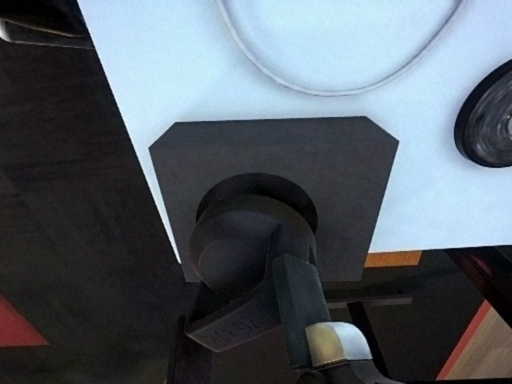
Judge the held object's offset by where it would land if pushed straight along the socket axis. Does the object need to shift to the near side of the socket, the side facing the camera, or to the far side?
near
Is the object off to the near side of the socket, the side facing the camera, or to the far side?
far
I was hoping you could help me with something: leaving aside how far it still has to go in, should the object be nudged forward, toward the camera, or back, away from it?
forward
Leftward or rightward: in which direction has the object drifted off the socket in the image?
Leftward
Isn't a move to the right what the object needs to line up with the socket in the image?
Yes
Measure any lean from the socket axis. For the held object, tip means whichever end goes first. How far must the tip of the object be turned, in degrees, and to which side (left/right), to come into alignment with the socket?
8 degrees, left
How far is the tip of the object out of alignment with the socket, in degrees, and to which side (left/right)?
8 degrees, right
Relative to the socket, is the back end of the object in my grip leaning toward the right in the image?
No
